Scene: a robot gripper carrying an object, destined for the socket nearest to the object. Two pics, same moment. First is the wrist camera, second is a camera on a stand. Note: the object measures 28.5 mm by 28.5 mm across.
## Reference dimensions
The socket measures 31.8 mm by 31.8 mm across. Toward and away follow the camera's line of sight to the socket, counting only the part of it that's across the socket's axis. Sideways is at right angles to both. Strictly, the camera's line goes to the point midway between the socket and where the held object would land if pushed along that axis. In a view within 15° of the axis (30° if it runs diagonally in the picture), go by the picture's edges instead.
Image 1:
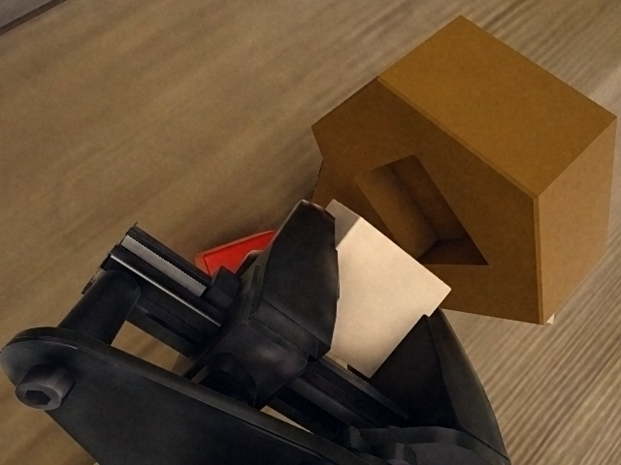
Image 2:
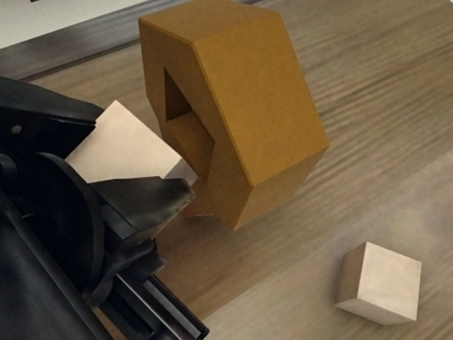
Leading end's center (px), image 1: x=387, y=239
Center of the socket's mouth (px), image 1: x=413, y=216
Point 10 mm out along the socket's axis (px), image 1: x=387, y=240
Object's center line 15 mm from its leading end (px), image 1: x=350, y=286
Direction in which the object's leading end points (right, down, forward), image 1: [0.61, -0.79, -0.07]
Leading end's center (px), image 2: x=160, y=141
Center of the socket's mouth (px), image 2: x=186, y=130
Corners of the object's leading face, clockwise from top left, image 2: x=115, y=98, x=182, y=157, x=199, y=177, x=144, y=130
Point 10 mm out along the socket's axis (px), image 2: x=160, y=142
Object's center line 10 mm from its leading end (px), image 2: x=140, y=164
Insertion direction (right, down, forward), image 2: [0.84, -0.42, 0.33]
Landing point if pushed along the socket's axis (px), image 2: x=186, y=130
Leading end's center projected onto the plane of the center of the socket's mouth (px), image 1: x=413, y=216
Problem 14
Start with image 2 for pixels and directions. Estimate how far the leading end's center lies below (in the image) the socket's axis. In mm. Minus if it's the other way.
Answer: 0.0
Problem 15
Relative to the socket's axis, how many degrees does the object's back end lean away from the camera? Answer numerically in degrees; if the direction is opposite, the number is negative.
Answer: 9
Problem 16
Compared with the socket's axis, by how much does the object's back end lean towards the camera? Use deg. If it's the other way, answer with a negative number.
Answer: -9
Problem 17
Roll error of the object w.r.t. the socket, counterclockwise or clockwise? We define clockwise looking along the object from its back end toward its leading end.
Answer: Clockwise
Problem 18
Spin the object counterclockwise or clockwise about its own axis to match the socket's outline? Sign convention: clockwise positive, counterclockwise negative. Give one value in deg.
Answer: -3
